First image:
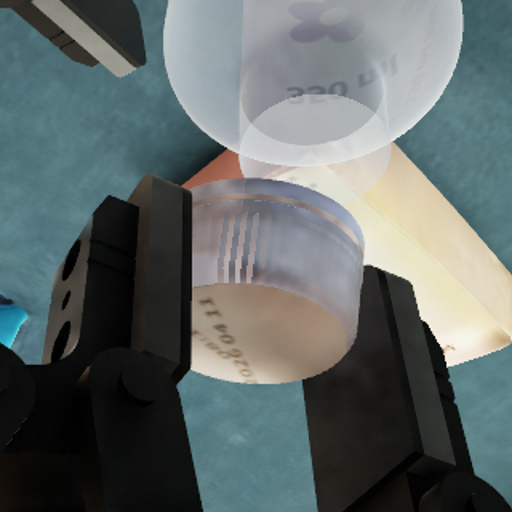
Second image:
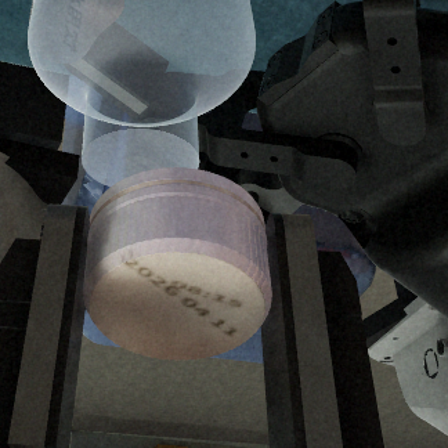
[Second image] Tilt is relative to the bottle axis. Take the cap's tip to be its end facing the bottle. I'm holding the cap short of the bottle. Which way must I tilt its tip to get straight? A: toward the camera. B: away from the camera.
A
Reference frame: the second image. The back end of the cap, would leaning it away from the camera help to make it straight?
Yes
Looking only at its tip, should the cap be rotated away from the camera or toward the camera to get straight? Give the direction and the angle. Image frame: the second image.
Toward the camera, 13.1°
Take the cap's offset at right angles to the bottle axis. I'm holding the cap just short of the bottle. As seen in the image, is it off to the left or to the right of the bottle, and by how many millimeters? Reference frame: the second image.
To the right, 7 mm
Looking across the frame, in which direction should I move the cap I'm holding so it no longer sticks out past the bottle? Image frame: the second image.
To the left.
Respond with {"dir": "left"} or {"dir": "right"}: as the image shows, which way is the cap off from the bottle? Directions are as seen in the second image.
{"dir": "right"}
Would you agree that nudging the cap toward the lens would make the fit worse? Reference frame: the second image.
Yes
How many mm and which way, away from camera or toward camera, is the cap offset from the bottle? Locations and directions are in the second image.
7 mm toward the camera.
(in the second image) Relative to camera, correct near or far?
Far
